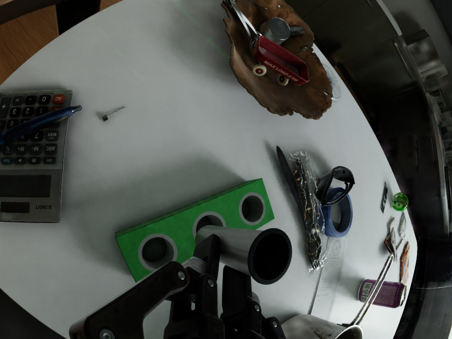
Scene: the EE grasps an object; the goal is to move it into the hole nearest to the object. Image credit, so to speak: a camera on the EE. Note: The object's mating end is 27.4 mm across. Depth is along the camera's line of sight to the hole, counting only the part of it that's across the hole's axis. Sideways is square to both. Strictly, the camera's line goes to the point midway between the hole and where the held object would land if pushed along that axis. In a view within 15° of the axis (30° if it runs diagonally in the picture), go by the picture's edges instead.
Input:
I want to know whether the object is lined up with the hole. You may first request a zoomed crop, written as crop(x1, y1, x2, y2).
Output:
crop(130, 150, 310, 330)
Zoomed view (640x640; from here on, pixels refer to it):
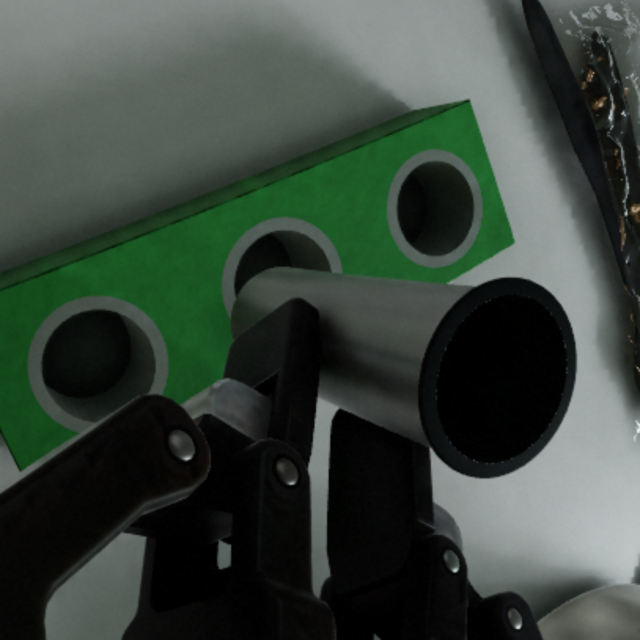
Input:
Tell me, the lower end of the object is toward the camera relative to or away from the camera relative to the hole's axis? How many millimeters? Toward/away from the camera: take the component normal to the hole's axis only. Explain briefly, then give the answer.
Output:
Leading end at (280, 319), hole at (284, 283)
Gap along the axis ≈ 33.2 mm
Pushed straight in, it lands at (230, 304)
Its miss has a component of 47.1 px toward the camera
Scale that way ≈ 3.17 px/mm
Offset = 47.1 / 3.17 = 14.9 mm
Answer: 14.9 mm toward
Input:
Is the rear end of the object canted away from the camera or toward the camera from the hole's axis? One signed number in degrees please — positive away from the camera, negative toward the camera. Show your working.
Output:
Leading end at (280, 319)
50 mm back along its center line: (393, 352)
If it were straight, that would be at (392, 353)
The difference has a component of 0.8 px away from the camera
At about 4.33 px/mm, that's 0.8 / 4.33 = 0.2 mm
Its rear end leans asin(0.2 / 50) = 0° that way
Answer: 0
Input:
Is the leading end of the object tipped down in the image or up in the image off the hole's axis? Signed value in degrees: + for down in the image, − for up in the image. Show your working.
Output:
Leading end at (280, 319)
50 mm back along its center line: (393, 352)
If it were straight, that would be at (392, 353)
The difference has a component of 1.3 px up in the image
At about 5.18 px/mm, that's 1.3 / 5.18 = 0.3 mm
Its rear end leans asin(0.3 / 50) = 0° that way
Answer: 0
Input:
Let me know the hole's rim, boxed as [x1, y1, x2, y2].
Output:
[234, 230, 331, 336]
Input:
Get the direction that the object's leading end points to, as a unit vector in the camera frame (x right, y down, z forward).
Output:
[-0.50, 0.16, 0.85]
